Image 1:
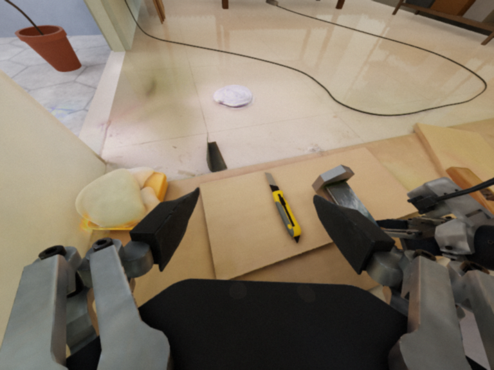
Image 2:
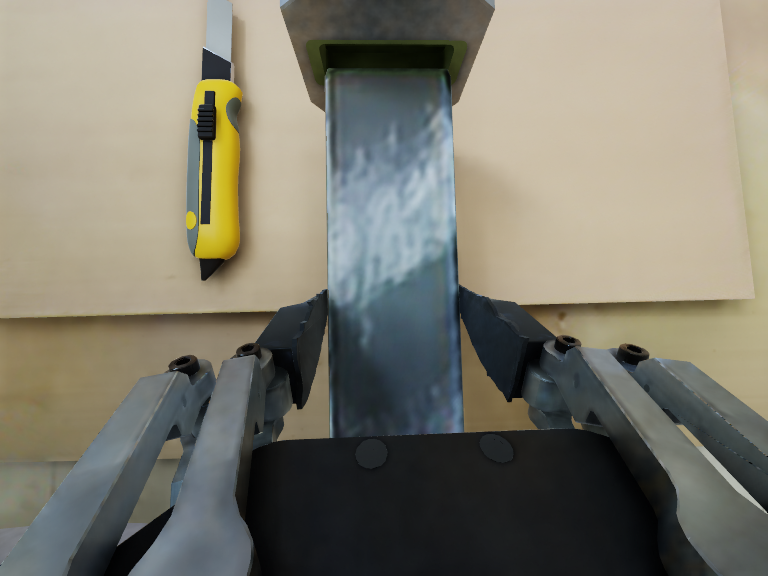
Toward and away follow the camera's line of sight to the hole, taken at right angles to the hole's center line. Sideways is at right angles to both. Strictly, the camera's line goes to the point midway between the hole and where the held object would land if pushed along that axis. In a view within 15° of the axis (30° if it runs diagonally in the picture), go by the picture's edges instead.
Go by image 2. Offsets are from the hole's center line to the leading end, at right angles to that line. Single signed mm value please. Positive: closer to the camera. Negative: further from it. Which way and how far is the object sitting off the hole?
-7
